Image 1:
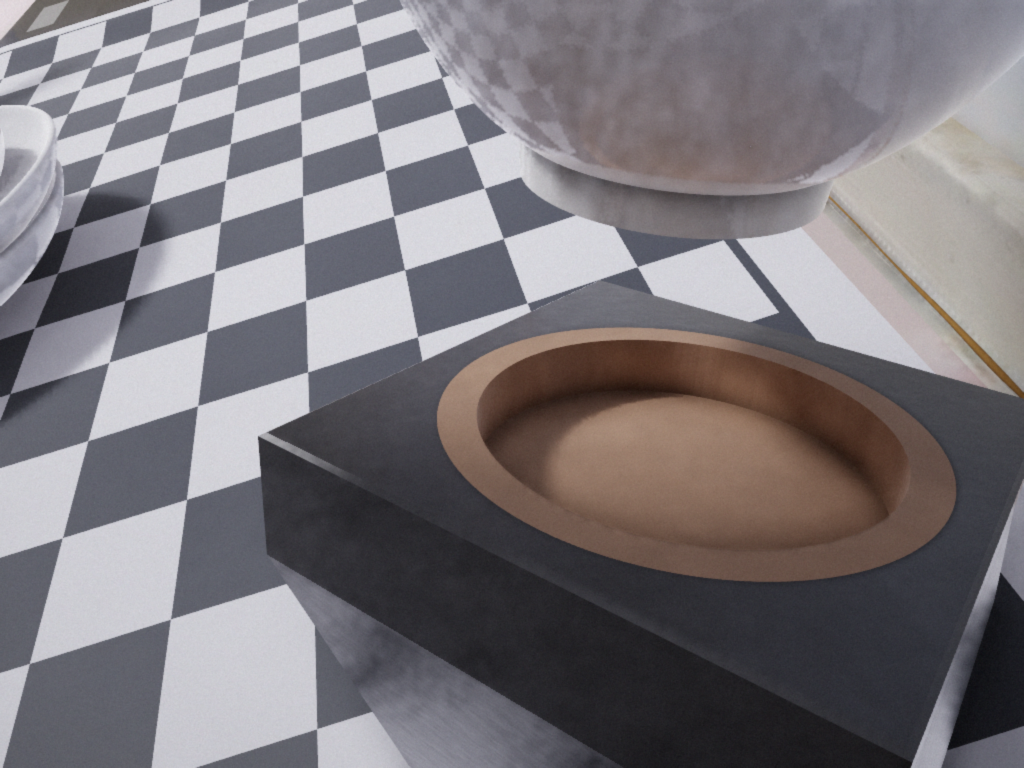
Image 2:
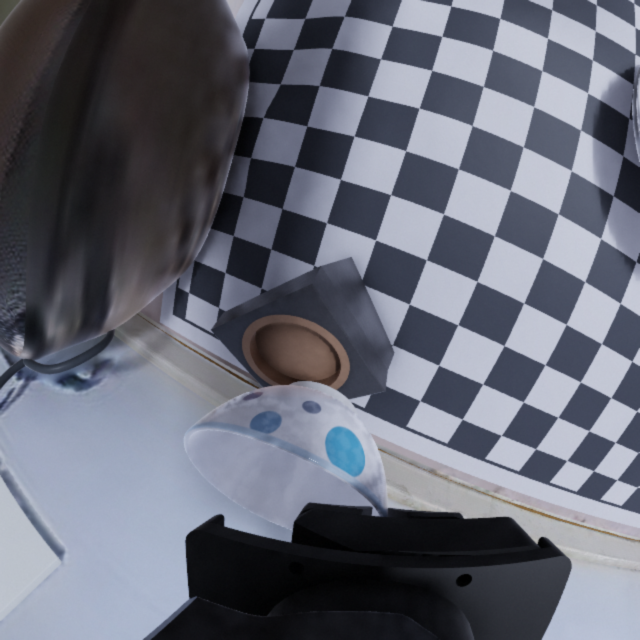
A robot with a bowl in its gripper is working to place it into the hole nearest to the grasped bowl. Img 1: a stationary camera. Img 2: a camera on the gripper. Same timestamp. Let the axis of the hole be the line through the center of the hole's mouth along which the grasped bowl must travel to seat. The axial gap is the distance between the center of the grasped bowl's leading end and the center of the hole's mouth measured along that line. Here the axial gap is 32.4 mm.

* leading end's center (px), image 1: (669, 180)
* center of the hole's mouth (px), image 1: (686, 422)
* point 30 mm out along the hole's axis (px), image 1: (716, 241)
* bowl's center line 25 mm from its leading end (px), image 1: (694, 26)
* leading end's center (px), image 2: (319, 409)
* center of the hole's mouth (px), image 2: (293, 360)
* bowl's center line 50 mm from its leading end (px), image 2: (288, 474)
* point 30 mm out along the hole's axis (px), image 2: (280, 392)
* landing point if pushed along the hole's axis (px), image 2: (329, 373)
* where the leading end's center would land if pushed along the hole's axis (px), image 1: (645, 353)
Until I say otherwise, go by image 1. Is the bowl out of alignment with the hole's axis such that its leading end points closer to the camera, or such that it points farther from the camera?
farther
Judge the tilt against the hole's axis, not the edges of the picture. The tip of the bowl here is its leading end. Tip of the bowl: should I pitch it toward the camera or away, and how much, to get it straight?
Toward, 7°
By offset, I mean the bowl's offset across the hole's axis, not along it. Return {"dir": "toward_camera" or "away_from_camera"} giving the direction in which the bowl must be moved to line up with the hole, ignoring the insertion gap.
{"dir": "toward_camera"}
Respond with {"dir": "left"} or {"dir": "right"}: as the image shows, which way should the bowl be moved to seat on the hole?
{"dir": "right"}
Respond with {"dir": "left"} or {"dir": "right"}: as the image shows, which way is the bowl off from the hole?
{"dir": "left"}
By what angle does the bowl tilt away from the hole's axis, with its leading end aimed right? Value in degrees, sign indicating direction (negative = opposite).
-1
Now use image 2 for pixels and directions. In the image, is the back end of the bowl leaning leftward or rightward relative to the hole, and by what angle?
Leftward, 7°
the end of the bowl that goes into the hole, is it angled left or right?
right
